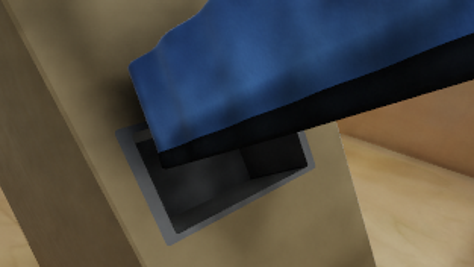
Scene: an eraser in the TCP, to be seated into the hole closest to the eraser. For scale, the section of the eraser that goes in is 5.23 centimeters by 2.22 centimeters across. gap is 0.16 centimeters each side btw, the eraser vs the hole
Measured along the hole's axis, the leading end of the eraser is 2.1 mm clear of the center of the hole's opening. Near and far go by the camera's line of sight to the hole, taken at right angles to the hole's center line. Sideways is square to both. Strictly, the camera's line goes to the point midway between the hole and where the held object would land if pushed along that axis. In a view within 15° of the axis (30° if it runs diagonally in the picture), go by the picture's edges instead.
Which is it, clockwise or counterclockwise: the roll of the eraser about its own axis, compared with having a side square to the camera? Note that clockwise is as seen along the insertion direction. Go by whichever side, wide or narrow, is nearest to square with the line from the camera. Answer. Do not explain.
clockwise

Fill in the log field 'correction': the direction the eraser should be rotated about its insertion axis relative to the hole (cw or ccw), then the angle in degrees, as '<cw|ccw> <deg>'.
ccw 5

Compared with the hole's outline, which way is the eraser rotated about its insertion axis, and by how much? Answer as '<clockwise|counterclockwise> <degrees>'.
clockwise 5

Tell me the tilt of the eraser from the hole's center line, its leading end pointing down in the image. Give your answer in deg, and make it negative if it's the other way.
-1

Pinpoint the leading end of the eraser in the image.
(222, 108)

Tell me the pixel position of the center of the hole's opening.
(236, 153)

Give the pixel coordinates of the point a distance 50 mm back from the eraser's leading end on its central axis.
(388, 35)

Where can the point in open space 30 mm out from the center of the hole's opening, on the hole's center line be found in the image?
(314, 128)

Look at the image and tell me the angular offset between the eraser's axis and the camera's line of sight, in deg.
40°

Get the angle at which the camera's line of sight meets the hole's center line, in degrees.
39°

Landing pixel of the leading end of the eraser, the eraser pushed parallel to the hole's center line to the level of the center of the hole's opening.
(218, 110)

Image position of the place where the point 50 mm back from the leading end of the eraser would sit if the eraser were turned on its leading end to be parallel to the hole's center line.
(385, 29)
